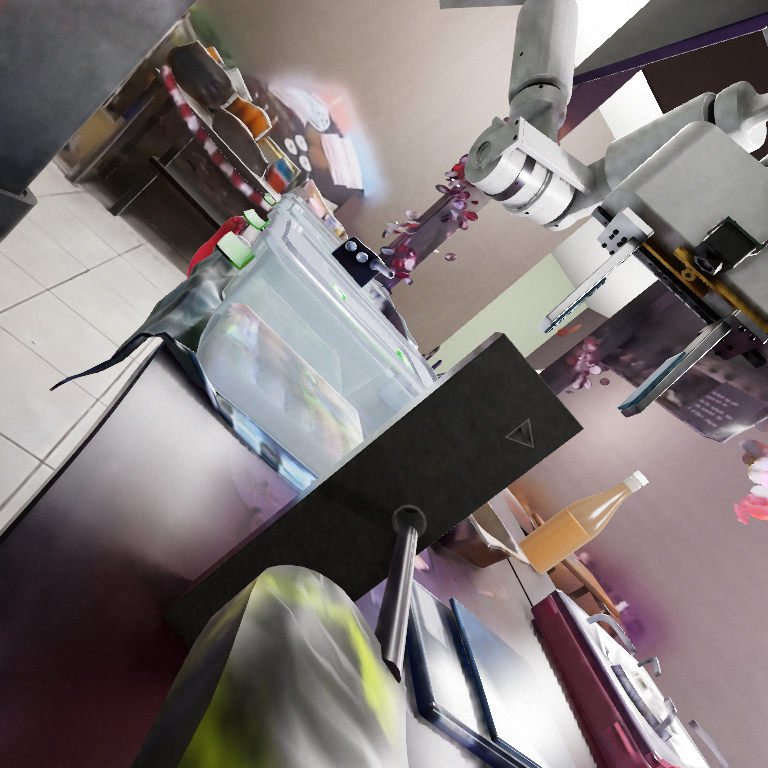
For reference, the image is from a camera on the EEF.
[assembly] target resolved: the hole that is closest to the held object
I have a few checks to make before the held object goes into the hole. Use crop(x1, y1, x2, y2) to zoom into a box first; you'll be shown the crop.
crop(360, 490, 460, 590)
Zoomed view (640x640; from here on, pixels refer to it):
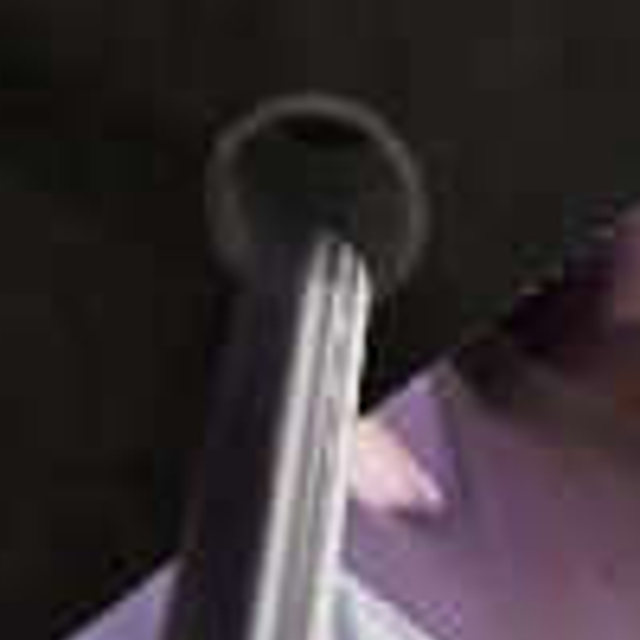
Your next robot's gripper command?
Swing the held object's tail end 3.6 degrees further from the camera, pivoting on its leading end. Shift the held object 4.9 mm nearer to the camera. Then guide it straight in.
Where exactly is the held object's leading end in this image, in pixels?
(305, 286)
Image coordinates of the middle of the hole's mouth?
(315, 206)
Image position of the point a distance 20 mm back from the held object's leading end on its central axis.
(289, 415)
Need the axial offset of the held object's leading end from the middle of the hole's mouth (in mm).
1.1
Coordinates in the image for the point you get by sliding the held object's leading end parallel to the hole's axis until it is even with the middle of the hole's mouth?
(306, 279)
